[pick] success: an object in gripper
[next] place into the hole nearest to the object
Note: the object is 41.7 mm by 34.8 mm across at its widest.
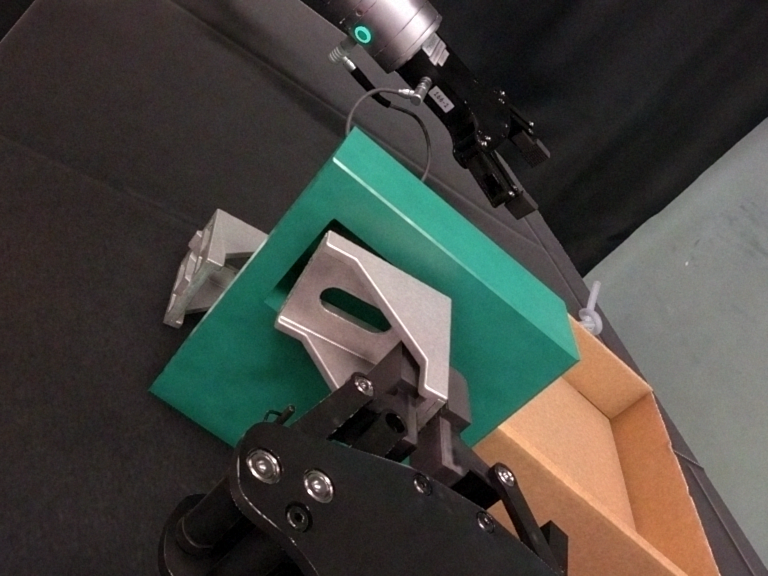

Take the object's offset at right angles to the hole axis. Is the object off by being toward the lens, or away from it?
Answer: Toward the lens, 4.0 mm.

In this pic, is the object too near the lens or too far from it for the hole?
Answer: Too near

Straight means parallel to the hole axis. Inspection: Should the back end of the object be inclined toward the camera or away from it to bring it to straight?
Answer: The back end should be inclined 9° toward the camera.

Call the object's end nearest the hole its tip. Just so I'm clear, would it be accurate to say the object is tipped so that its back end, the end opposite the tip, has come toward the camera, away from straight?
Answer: No

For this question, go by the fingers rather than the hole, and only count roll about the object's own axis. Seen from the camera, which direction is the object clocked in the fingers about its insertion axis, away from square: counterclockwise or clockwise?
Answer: counterclockwise

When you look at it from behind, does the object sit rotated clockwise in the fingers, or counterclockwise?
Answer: counterclockwise

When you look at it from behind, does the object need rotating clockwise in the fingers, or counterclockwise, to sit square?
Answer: clockwise

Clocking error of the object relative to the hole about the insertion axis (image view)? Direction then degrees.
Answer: CCW 8 deg

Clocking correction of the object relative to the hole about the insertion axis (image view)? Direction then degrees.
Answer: CW 8 deg

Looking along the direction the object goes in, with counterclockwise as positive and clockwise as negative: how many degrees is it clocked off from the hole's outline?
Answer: 8°

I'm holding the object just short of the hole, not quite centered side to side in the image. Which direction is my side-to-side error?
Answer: Rightward.

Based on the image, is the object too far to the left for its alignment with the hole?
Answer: No
